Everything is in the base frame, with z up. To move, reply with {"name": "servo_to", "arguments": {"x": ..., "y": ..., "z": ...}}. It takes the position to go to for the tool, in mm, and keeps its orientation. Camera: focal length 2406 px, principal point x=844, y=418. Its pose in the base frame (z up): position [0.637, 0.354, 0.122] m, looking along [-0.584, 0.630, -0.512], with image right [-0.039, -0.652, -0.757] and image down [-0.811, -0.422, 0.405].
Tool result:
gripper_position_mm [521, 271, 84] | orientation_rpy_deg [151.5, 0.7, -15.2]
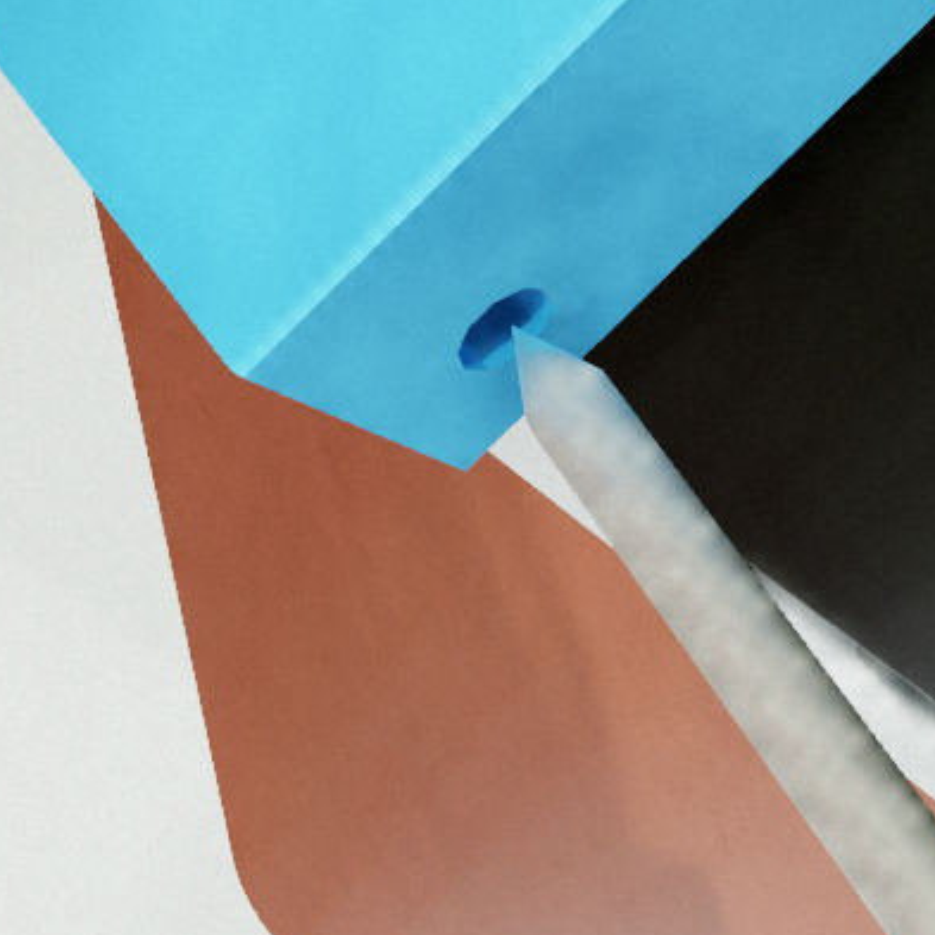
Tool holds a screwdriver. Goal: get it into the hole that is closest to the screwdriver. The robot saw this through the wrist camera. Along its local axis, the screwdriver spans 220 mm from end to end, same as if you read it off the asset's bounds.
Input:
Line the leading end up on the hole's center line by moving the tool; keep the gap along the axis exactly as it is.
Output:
{"name": "servo_to", "arguments": {"x": 521, "y": 271, "z": 84}}
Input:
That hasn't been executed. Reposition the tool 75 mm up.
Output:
{"name": "servo_to", "arguments": {"x": 521, "y": 271, "z": 159}}
